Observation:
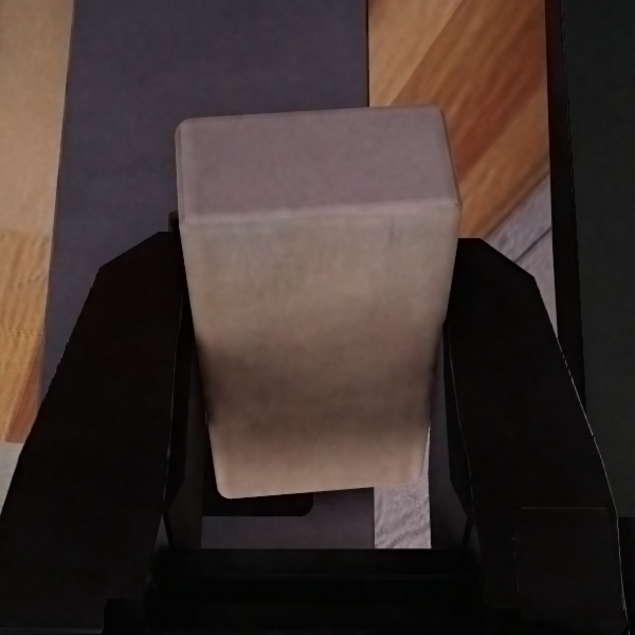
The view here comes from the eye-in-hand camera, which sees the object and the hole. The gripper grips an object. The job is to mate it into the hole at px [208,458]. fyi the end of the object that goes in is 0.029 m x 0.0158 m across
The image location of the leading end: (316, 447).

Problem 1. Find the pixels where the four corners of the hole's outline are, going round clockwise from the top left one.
(106, 401), (313, 402), (313, 516), (98, 515)
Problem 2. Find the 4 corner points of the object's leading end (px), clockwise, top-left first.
(213, 409), (408, 393), (422, 486), (218, 503)
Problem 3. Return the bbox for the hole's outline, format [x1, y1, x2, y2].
[98, 401, 313, 516]
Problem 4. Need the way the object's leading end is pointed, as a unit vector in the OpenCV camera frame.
[-0.02, 0.52, 0.85]
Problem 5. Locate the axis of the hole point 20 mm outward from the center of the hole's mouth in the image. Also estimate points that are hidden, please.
(196, 409)
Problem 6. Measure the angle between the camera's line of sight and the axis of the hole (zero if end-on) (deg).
19 degrees
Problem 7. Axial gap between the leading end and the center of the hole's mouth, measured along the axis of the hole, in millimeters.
2.2 mm
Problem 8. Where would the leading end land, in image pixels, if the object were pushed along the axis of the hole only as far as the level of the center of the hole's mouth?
(316, 452)
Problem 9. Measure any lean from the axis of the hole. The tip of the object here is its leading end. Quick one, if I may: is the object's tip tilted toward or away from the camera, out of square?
Toward
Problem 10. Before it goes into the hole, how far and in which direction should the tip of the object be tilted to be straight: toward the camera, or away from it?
10° away from the camera
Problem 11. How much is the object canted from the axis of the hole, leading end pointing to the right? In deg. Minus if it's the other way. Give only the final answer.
-1
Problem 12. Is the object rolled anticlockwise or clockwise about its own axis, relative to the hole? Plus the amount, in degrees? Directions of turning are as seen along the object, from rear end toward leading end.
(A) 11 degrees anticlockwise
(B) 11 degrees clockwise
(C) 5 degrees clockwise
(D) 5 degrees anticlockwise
D
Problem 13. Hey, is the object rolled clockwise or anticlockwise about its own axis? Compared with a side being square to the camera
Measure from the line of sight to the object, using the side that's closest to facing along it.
anticlockwise
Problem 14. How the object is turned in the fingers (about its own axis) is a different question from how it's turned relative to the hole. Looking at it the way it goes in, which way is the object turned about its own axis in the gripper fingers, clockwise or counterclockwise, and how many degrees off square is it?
5° counterclockwise
